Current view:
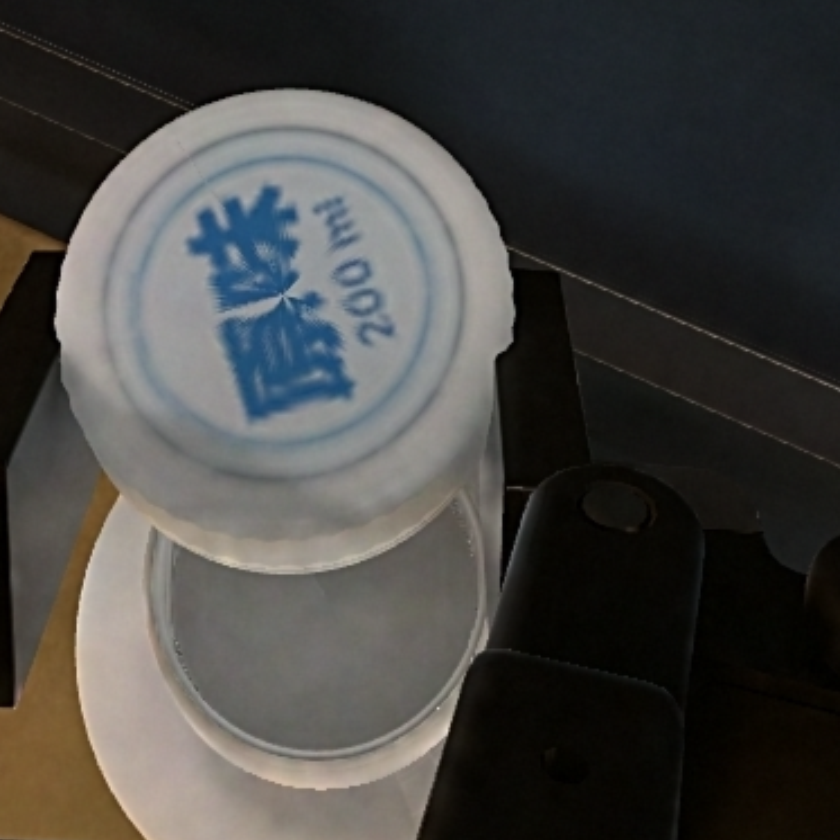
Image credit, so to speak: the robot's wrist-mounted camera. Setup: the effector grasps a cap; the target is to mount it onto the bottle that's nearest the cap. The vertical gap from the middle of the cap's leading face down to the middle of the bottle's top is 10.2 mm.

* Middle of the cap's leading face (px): (294, 348)
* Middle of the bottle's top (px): (320, 571)
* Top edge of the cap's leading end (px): (299, 148)
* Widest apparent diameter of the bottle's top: 379 px
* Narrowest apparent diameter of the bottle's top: 351 px
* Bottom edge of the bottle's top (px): (316, 772)
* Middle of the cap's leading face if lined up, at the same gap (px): (317, 553)
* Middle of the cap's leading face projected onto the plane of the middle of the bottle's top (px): (298, 376)

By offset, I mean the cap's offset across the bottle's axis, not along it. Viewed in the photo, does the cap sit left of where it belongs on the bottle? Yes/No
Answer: Yes

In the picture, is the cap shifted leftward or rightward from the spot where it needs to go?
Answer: It's shifted leftward.

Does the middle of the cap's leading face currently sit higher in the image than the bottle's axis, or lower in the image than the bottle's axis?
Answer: Higher

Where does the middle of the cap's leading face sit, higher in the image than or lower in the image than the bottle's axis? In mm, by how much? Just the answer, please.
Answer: Higher, 18.2 mm
